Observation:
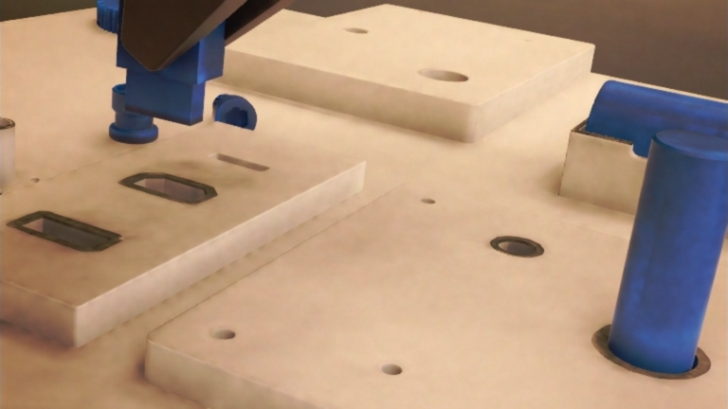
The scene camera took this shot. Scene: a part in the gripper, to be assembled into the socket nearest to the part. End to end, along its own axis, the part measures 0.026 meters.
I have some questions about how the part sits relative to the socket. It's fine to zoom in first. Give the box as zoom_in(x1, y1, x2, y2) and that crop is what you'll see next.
zoom_in(70, 30, 280, 240)
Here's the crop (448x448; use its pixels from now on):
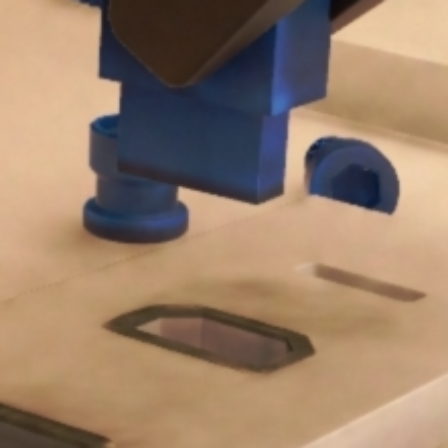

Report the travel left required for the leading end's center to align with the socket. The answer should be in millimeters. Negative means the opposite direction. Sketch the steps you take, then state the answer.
Leading end at [207, 179], socket at [217, 334]
Gap along the axis ≈ 18.6 mm
Pushed straight in, it lands at [200, 340]
Its miss has a component of 17.1 px left
Scale that way ≈ 9.08 px/mm
Offset = 17.1 / 9.08 = 1.9 mm
Answer: -1.9

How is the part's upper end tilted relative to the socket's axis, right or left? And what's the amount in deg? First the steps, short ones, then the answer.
Leading end at [207, 179]
10 mm back along its center line: [213, 90]
If it were straight, that would be at [211, 90]
The difference has a component of 1.2 px right
At about 9.51 px/mm, that's 1.2 / 9.51 = 0.1 mm
Its upper end leans asin(0.1 / 10) = 1° that way, so its leading end points left
Answer: 1° right

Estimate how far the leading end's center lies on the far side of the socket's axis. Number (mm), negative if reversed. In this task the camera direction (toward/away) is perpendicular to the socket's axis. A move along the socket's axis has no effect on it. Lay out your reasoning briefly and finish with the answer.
Leading end at [207, 179], socket at [217, 334]
Gap along the axis ≈ 18.6 mm
Pushed straight in, it lands at [200, 340]
Its miss has a component of 6.4 px toward the camera
Scale that way ≈ 3.1 px/mm
Offset = 6.4 / 3.1 = 2.1 mm
Answer: -2.1

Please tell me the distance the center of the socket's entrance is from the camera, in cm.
25.2 cm

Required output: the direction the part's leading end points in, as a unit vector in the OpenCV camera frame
[-0.12, 0.93, 0.34]

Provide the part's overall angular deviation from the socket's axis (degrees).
1
